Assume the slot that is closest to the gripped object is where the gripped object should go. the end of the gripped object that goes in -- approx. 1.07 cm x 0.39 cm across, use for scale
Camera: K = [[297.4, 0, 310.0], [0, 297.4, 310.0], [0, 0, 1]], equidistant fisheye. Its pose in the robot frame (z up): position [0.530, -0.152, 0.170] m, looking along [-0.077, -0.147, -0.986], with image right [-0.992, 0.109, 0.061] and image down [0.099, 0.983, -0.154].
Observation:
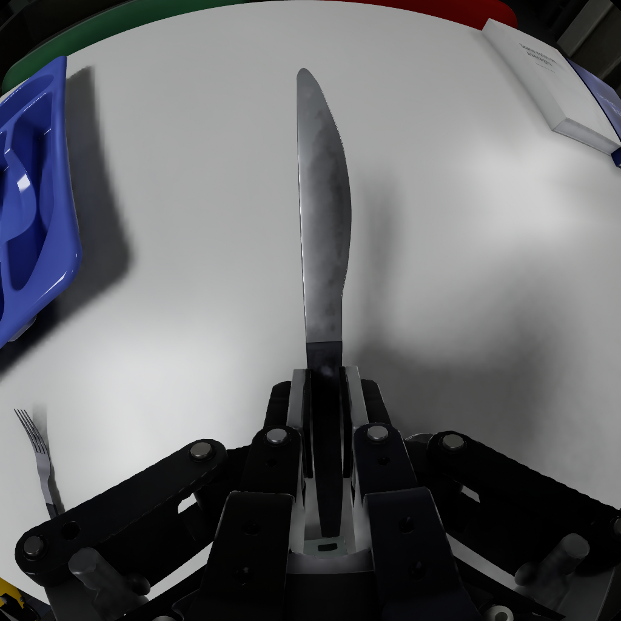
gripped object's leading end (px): (330, 536)
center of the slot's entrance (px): (327, 547)
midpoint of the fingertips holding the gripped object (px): (325, 389)
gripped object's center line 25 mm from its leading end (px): (330, 508)
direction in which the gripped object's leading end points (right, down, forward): [0.05, 0.98, 0.18]
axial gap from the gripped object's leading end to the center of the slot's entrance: 25.5 mm
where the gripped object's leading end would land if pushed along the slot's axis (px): (331, 553)
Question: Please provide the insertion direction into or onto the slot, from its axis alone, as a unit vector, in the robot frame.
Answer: [0.01, 0.88, -0.48]
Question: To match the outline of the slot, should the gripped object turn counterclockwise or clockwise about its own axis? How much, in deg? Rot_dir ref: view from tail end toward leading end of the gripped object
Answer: 5° counterclockwise
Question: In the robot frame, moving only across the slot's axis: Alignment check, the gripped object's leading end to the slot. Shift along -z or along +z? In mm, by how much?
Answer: 3.8 mm -z
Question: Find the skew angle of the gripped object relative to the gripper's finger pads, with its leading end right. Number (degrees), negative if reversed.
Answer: 0
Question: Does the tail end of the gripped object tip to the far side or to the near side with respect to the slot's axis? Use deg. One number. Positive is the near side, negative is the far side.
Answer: -9
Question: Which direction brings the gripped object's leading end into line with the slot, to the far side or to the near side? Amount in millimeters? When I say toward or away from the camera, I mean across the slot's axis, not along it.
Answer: 4.1 mm to the far side
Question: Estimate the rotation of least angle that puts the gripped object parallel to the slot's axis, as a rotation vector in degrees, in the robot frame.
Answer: [-9, 1, 1]
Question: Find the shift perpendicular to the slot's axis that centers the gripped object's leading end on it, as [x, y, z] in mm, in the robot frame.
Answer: [1.5, -2.1, -3.8]
